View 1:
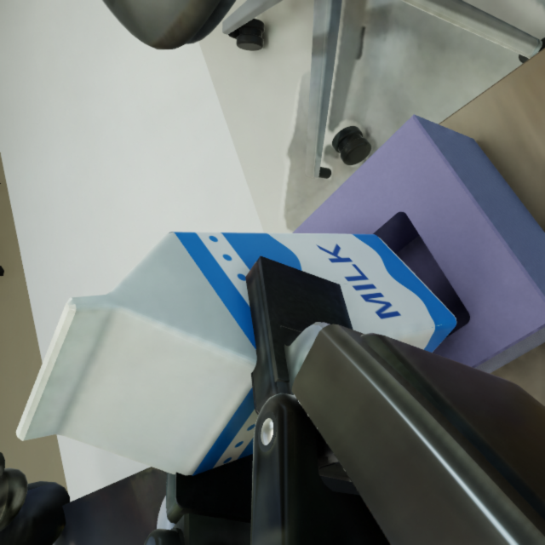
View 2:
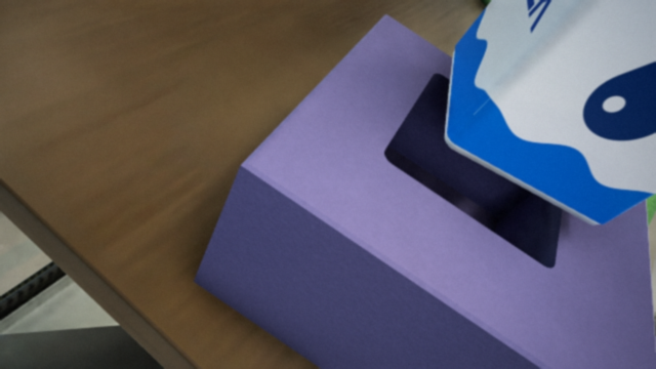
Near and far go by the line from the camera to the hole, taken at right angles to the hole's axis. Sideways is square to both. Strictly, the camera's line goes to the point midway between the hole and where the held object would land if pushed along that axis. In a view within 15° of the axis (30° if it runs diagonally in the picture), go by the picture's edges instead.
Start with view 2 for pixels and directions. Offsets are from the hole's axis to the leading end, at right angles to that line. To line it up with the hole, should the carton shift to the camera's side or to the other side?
the camera's side
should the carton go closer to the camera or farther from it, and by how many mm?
closer to the camera, 6.2 mm
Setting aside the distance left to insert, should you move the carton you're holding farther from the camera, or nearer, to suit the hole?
Nearer
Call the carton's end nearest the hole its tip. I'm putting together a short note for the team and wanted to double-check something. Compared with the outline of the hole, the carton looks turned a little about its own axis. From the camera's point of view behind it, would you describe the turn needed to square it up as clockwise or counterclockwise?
Clockwise
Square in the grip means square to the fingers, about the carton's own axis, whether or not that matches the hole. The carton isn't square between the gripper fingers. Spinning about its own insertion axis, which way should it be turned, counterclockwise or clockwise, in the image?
clockwise
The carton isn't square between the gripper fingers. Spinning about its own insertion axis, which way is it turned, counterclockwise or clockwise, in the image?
counterclockwise
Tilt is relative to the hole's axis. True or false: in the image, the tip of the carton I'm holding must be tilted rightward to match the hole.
True
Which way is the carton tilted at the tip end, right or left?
Left
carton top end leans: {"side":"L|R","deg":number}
{"side":"R","deg":3}
